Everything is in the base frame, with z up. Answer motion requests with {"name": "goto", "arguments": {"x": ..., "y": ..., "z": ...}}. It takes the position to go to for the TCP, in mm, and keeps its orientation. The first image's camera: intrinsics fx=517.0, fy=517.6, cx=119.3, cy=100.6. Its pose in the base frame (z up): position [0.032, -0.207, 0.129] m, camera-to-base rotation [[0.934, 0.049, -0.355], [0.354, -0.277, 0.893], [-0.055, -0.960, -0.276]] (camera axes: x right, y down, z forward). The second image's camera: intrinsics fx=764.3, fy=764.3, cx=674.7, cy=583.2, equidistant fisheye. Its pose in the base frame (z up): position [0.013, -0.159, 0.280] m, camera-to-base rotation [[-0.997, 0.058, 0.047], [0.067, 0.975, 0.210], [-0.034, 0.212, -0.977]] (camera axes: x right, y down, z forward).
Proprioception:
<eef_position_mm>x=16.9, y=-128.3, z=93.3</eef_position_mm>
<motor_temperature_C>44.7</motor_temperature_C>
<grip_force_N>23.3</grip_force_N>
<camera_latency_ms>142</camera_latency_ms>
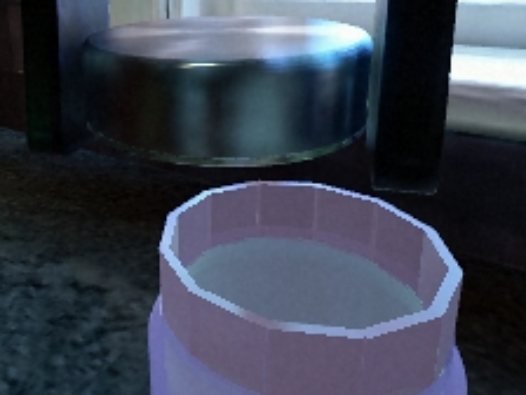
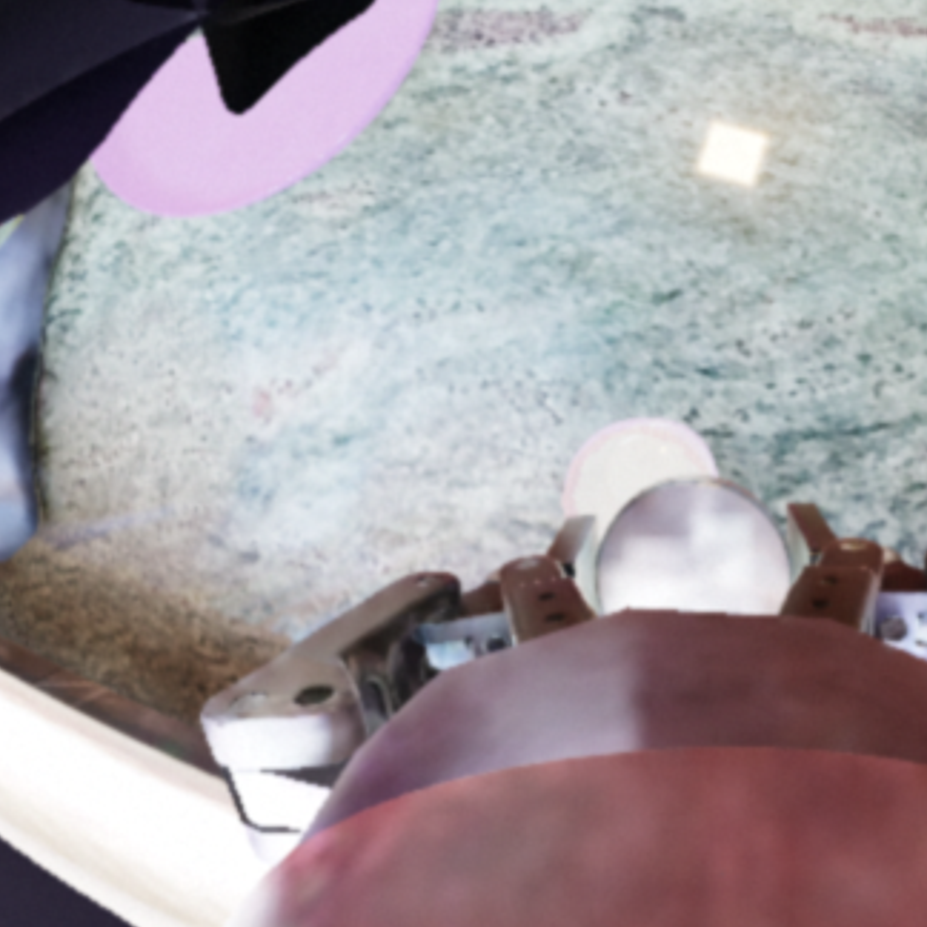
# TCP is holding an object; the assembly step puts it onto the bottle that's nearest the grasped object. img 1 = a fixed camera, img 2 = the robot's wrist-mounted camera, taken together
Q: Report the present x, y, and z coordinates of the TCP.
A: x=16.9, y=-128.3, z=93.3
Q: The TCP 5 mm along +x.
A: {"name": "goto", "arguments": {"x": 21.9, "y": -128.3, "z": 93.3}}
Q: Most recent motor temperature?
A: 44.7 C
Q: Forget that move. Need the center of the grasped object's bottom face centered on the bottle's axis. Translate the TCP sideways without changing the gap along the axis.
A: {"name": "goto", "arguments": {"x": 30.5, "y": -143.1, "z": 93.3}}
